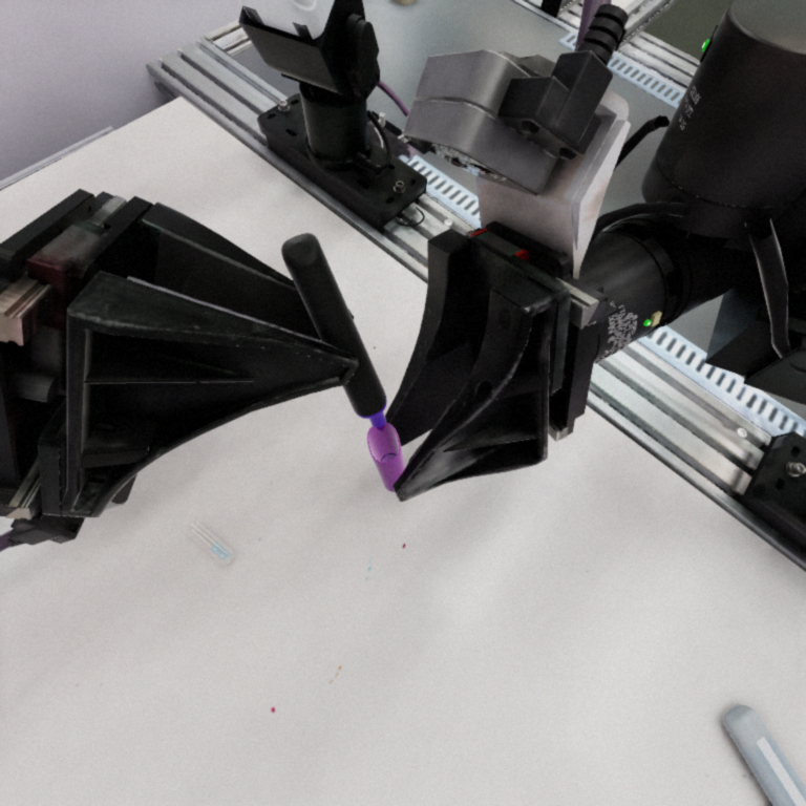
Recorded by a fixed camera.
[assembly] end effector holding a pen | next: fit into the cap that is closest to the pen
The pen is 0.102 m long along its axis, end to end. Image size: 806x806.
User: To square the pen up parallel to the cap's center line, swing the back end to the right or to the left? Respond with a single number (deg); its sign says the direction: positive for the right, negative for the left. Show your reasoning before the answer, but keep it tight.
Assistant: Leading end at (382, 429)
50 mm back along its center line: (350, 360)
If it were straight, that would be at (359, 357)
The difference has a component of 8.8 px to the left
At about 2.33 px/mm, that's 8.8 / 2.33 = 3.8 mm
Its back end leans asin(3.8 / 50) = 4° that way, so its leading end points to the right
So: 4

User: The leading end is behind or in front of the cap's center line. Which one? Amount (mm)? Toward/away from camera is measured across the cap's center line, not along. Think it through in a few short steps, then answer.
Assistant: Leading end at (382, 429), cap at (383, 441)
Gap along the axis ≈ 0.3 mm
Pushed straight in, it lands at (382, 429)
Its miss has a component of 11.5 px away from the viewer
Scale that way ≈ 1.47 px/mm
Offset = 11.5 / 1.47 = 7.8 mm
So: 7.8 mm behind
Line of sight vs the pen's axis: 41°
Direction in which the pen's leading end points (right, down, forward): [0.23, 0.65, 0.72]
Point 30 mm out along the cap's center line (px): (370, 402)
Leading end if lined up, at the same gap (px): (383, 441)
